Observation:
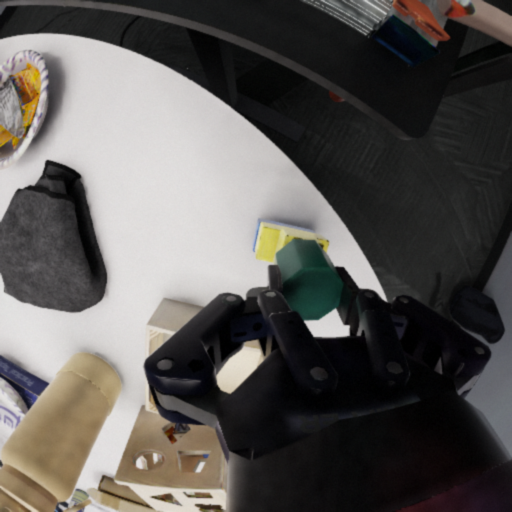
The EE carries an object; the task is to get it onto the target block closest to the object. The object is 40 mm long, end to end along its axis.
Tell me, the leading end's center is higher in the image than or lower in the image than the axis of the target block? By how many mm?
Lower, 0.4 mm

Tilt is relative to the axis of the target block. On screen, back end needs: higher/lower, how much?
Higher, 10°

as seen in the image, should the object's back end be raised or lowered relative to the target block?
it should be raised.

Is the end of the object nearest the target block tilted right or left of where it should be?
right

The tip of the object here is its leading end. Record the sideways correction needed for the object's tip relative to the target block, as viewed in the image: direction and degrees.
Left, 2°
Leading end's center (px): [300, 263]
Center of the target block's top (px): [300, 258]
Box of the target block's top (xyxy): [275, 234, 325, 281]
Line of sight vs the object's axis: 29°
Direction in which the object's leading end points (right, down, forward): [-0.01, -0.44, 0.90]
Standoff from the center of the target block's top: 11.0 mm
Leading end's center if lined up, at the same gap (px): [303, 263]
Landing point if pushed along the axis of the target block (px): [297, 259]
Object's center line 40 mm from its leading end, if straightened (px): [314, 285]
